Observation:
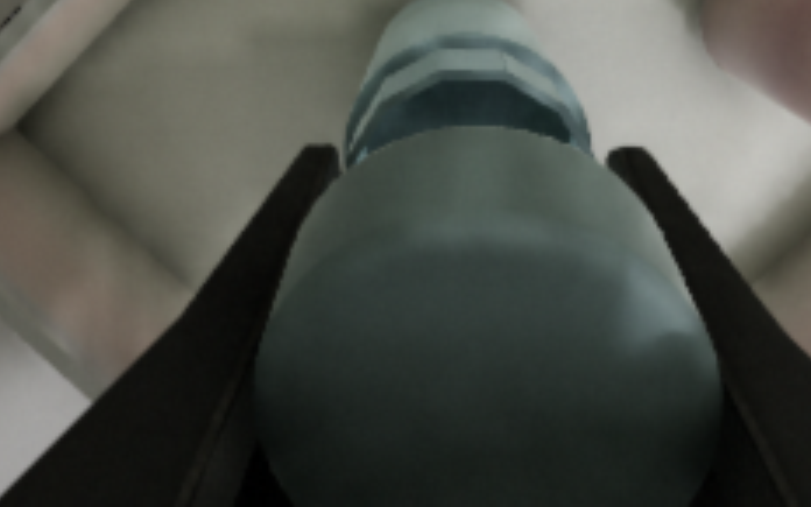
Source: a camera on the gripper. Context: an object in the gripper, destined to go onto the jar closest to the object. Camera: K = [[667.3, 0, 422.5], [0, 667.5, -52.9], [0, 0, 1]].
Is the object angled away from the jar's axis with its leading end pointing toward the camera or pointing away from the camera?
Toward

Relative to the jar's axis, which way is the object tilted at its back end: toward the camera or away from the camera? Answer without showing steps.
Away

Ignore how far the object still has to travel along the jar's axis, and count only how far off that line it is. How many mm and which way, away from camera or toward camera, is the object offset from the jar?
2.2 mm away from the camera.

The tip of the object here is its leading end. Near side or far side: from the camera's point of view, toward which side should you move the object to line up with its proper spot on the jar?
Near side

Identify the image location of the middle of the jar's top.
(471, 194)

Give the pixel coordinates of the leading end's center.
(477, 290)

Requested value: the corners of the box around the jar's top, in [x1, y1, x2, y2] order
[344, 69, 599, 316]

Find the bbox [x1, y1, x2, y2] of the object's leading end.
[291, 119, 669, 439]

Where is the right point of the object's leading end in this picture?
(669, 279)

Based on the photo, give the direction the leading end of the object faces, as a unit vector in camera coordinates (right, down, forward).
[0.04, -0.25, 0.97]

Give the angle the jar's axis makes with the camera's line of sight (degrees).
24.7°

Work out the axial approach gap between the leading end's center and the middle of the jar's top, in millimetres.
19.2 mm

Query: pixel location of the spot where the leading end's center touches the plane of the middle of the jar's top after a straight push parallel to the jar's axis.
(469, 210)

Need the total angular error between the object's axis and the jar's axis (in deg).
9.9°
